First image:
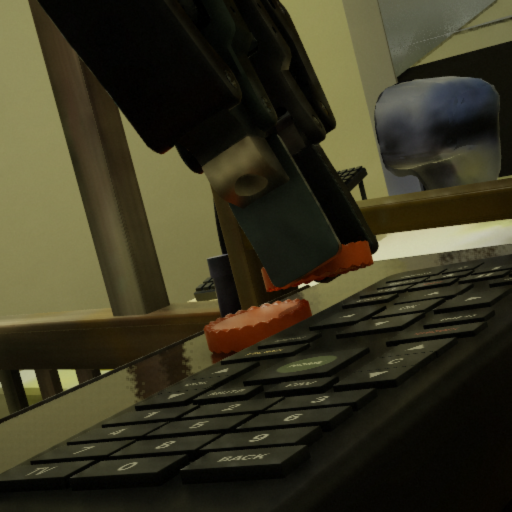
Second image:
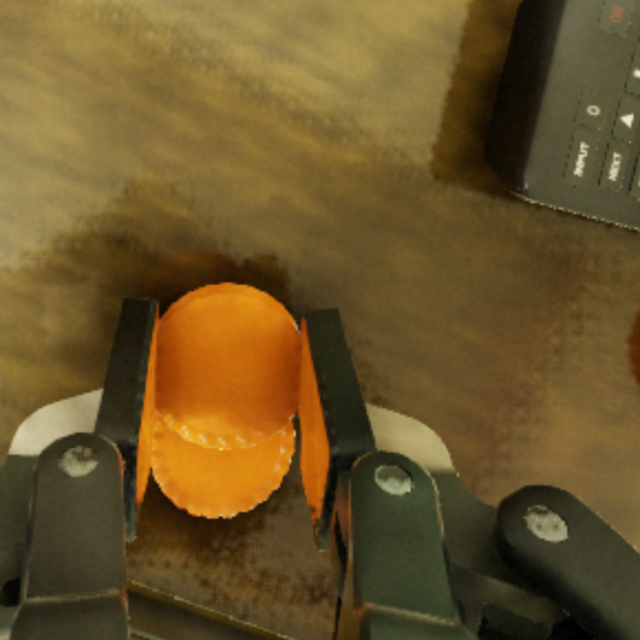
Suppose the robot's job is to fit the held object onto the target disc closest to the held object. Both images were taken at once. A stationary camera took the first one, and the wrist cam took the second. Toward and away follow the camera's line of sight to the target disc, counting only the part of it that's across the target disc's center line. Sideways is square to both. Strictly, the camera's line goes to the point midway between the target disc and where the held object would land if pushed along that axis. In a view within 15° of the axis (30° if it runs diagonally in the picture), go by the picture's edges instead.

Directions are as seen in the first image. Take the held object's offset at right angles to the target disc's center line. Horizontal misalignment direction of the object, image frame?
right

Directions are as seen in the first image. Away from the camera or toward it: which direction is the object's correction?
Away from the camera.

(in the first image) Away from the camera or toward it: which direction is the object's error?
Toward the camera.

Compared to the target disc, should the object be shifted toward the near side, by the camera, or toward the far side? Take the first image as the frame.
Toward the far side, 5.6 mm.

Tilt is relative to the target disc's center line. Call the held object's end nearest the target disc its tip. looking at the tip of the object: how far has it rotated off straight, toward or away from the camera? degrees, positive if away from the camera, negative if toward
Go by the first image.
-11°

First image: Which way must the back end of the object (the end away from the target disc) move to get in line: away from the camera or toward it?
Toward it
